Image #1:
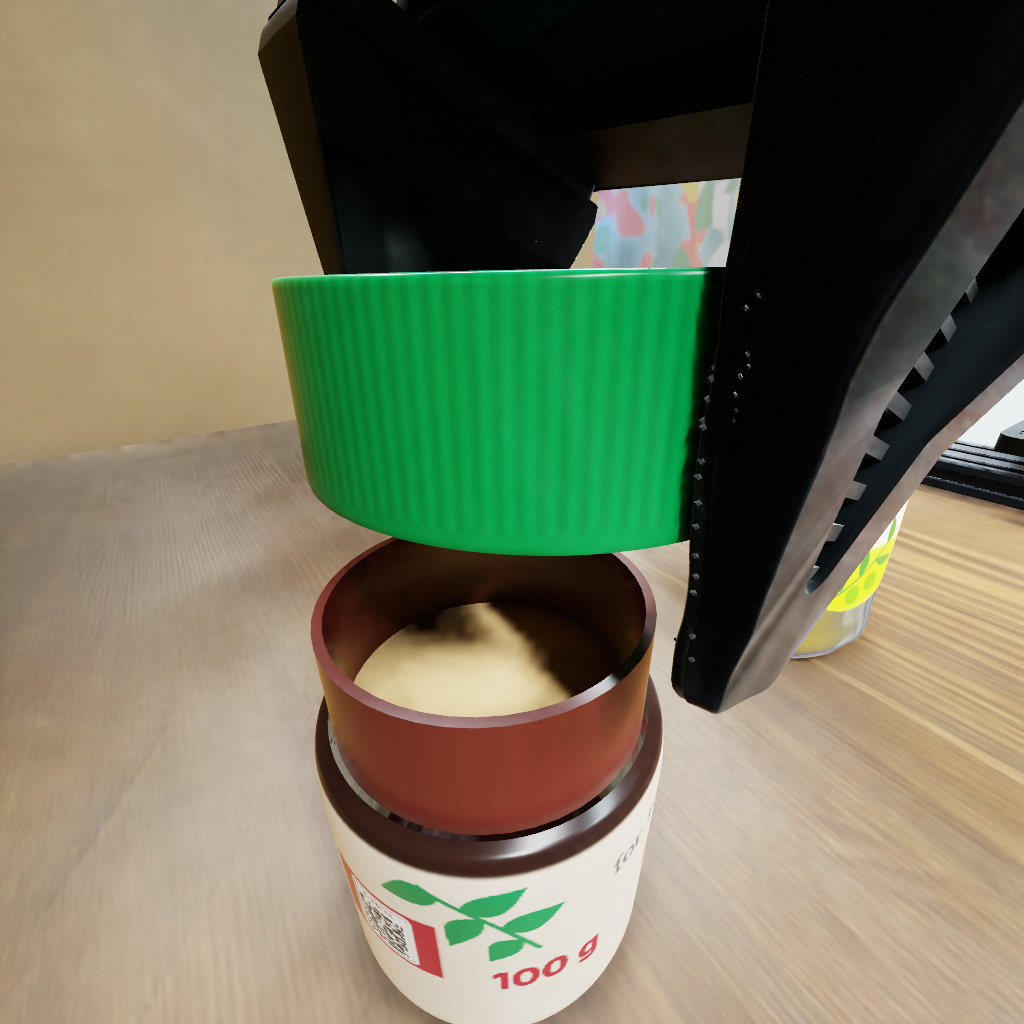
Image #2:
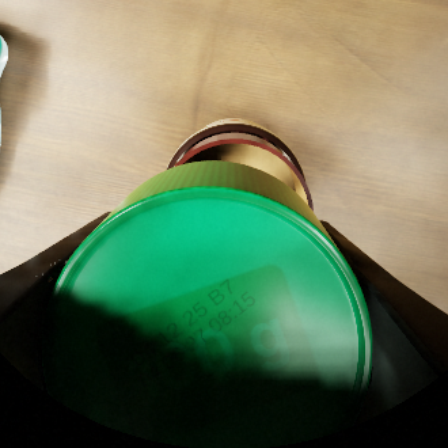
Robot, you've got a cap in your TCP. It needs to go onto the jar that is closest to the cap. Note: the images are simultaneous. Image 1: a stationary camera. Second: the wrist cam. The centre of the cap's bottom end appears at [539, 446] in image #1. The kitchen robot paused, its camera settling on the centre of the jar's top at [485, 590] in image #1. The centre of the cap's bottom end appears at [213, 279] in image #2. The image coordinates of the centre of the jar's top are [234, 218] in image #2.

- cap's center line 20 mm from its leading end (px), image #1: [540, 307]
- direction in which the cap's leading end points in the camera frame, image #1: [0.02, 0.90, 0.43]
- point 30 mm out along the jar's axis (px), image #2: [235, 261]
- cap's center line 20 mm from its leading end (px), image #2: [208, 336]
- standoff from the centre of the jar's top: 26.5 mm
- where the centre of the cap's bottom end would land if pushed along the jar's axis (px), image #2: [218, 237]
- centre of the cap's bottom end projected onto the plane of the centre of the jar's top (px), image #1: [537, 588]

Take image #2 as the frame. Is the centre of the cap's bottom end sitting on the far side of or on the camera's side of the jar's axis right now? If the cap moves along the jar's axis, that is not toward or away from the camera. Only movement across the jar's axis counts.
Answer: far side

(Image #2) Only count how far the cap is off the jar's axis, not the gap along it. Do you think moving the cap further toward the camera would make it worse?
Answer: No

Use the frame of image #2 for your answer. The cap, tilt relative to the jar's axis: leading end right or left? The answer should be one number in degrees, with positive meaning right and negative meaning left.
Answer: 0

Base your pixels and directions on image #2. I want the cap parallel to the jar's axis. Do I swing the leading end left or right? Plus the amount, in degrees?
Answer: 0 degrees
